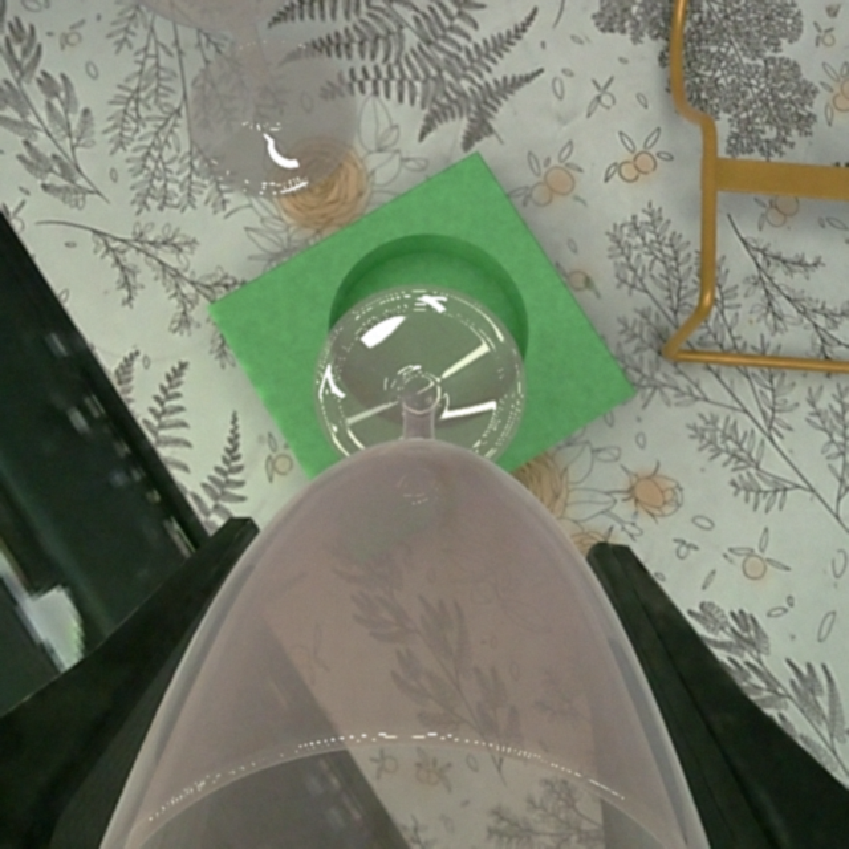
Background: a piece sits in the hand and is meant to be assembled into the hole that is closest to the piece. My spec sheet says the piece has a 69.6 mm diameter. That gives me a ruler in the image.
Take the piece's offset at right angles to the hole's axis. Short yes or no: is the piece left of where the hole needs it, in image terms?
Yes

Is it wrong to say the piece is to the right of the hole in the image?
Yes

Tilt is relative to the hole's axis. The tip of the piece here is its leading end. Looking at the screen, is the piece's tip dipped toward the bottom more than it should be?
No

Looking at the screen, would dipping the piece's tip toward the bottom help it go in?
Yes

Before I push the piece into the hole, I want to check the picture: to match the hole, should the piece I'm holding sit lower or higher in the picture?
higher

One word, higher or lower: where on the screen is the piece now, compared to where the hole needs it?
lower
